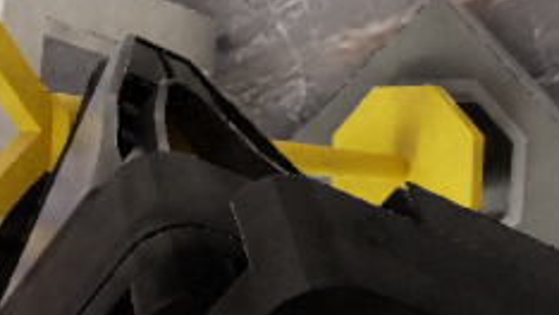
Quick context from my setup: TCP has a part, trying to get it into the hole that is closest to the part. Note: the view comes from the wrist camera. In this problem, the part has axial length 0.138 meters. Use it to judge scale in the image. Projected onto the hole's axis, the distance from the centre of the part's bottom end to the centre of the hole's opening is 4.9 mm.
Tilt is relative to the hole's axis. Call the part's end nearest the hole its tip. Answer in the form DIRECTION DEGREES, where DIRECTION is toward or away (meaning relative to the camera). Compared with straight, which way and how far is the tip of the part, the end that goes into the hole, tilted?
toward 7

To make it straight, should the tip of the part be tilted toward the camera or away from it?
The tip should be tilted 7° away from the camera.

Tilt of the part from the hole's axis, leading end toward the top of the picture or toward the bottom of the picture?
Up

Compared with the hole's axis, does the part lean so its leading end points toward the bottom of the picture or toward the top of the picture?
Up

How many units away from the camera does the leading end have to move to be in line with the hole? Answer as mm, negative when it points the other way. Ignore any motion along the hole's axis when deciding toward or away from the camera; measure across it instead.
-3

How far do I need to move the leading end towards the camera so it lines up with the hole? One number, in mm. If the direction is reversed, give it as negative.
3

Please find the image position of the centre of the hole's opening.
(430, 175)

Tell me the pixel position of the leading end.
(410, 170)

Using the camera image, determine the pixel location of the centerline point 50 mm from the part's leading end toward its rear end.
(275, 156)

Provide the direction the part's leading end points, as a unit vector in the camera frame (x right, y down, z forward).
[0.57, 0.04, 0.82]
